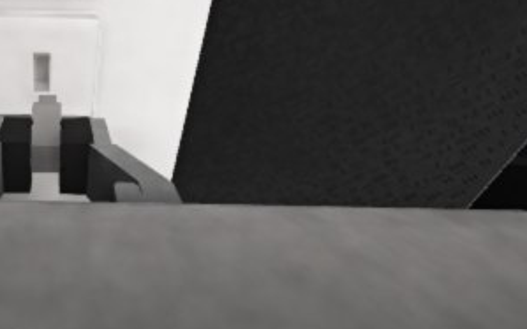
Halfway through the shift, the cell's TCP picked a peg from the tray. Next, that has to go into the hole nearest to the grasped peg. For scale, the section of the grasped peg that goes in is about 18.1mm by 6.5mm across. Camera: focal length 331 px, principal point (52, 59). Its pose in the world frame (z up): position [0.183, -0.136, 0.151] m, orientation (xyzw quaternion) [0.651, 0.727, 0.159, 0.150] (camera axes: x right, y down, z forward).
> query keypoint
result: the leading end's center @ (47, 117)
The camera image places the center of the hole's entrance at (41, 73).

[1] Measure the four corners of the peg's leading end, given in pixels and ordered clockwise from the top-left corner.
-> (38, 94), (56, 95), (55, 138), (38, 138)
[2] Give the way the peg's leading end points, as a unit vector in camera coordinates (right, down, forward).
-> [0.01, -0.33, 0.94]
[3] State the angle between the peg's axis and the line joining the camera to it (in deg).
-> 29
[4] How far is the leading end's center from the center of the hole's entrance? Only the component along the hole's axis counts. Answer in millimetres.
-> 35.3 mm
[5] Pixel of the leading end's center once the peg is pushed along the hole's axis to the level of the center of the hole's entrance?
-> (49, 73)
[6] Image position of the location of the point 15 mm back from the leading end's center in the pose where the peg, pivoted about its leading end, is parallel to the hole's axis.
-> (46, 143)
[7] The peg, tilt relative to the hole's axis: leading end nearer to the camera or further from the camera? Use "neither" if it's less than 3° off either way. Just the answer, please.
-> Further
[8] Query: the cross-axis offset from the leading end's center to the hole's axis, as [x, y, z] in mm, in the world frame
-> [0.3, -3.7, 0.0]
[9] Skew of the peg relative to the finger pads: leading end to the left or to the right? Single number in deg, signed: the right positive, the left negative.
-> 0
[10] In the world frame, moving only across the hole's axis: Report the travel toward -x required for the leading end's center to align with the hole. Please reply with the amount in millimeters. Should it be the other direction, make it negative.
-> -0.3
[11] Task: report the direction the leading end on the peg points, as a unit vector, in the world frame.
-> [0.11, 0.01, -0.99]
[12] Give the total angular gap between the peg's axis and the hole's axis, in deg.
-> 6
